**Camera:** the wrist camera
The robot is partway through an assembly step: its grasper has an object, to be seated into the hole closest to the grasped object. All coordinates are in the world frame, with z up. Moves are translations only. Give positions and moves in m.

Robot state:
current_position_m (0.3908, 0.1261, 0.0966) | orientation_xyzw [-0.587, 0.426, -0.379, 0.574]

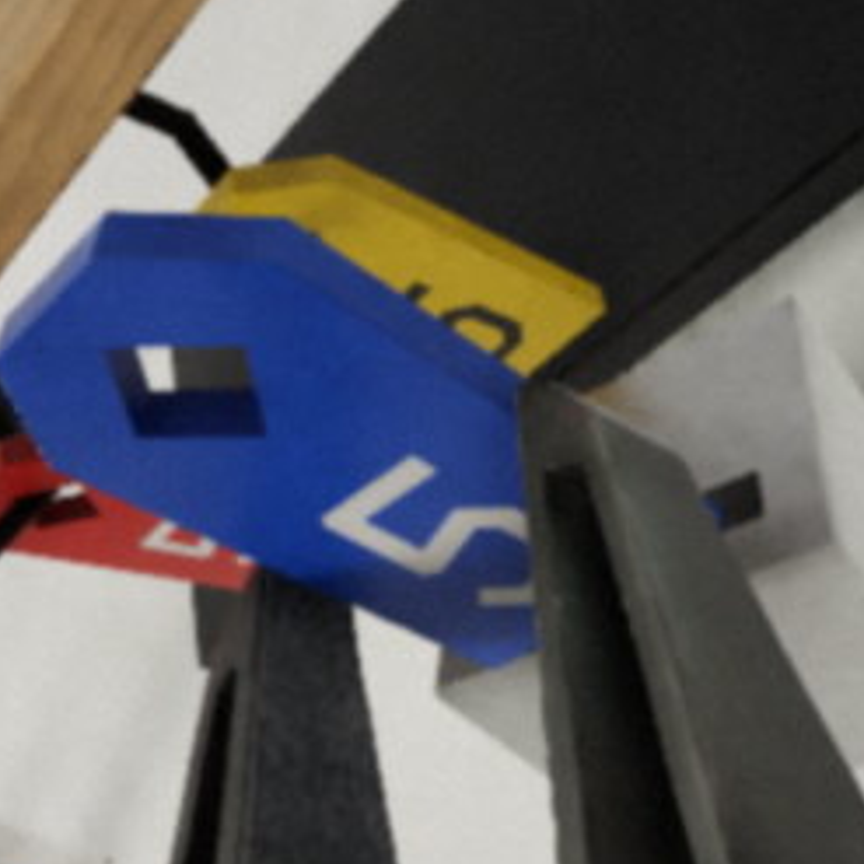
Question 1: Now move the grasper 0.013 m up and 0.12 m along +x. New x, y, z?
(0.5108, 0.1261, 0.1096)
